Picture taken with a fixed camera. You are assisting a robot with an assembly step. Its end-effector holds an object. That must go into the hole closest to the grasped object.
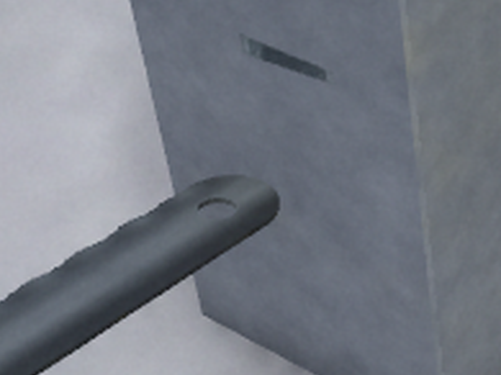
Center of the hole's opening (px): (287, 62)
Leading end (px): (262, 183)
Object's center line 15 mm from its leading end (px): (159, 247)
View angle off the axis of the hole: 55°
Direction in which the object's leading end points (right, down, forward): [0.63, -0.44, 0.65]
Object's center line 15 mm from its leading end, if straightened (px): (156, 260)
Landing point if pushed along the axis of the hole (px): (349, 119)
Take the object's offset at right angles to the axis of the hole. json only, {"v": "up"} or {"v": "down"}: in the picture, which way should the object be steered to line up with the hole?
{"v": "up"}
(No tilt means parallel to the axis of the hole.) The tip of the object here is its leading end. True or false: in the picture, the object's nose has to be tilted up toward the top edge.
True
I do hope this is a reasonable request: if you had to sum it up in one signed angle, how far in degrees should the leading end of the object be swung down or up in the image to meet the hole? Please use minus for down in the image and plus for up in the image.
+3°
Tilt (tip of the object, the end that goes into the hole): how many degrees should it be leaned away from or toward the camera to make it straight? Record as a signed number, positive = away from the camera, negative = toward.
-7°
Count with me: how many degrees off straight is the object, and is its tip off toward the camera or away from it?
7 degrees, away from the camera.
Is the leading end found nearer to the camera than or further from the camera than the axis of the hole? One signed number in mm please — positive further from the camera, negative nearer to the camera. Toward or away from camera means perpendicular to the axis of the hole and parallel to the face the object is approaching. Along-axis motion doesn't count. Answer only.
-3.6
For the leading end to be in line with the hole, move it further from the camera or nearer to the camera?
Further
